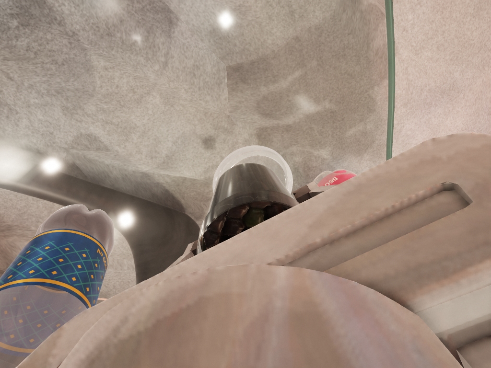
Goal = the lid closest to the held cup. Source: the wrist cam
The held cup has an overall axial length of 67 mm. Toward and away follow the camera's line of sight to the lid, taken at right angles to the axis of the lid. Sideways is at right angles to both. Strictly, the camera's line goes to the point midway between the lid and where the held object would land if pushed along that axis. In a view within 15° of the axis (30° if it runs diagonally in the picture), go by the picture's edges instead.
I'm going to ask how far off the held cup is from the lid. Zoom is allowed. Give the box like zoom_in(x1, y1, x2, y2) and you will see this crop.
zoom_in(140, 80, 310, 250)
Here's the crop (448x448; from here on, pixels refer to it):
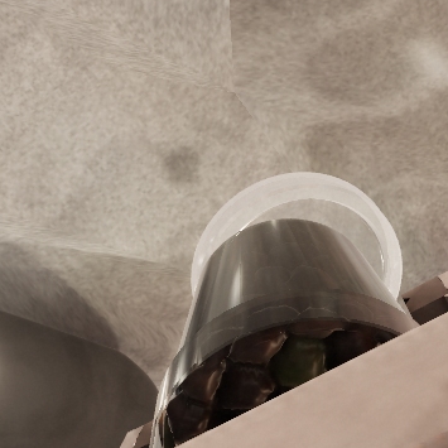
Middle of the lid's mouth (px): (303, 286)
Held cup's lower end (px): (285, 298)
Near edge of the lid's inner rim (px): (260, 213)
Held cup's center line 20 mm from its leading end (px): (291, 335)
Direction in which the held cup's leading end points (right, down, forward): [-0.07, -0.45, 0.89]
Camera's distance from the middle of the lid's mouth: 23.3 cm
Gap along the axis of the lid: 24.1 mm
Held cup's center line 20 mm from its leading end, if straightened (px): (304, 332)
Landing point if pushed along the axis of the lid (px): (265, 265)
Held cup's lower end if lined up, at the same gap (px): (326, 321)

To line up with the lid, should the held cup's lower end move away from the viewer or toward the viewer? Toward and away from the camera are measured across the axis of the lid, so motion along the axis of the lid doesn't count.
Away

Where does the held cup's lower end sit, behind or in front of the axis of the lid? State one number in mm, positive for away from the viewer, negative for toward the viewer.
-13.9

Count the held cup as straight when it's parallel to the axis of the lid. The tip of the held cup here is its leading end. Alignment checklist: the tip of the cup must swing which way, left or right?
left

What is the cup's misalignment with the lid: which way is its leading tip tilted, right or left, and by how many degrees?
Right, 9 degrees
